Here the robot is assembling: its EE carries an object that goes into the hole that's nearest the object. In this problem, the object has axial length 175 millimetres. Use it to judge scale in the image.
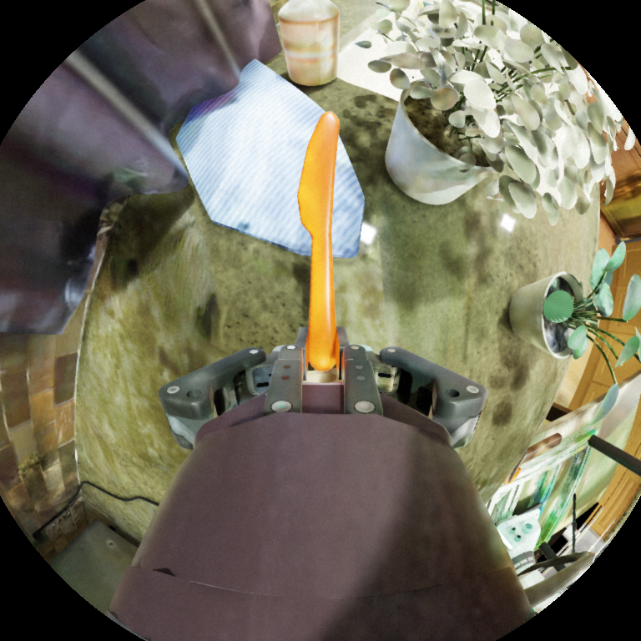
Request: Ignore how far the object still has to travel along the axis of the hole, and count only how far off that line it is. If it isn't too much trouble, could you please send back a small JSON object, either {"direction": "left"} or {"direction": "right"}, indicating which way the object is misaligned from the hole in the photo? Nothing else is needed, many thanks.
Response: {"direction": "right"}

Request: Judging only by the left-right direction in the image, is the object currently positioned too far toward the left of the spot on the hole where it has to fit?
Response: No

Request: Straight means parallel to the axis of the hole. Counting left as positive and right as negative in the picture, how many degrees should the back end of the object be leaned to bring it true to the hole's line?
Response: 5°

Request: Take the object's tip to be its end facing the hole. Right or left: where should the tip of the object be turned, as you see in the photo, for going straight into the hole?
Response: right

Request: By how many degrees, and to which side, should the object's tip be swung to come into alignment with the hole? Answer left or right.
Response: 5 degrees, right

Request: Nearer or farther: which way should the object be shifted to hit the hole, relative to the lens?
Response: Nearer

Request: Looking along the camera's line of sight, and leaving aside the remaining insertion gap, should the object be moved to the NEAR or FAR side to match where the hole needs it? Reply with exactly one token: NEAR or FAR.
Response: NEAR

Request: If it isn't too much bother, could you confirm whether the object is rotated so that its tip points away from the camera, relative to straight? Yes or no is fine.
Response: Yes

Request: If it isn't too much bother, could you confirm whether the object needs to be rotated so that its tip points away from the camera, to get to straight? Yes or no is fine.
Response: No

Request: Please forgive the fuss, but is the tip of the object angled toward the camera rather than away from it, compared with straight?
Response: No
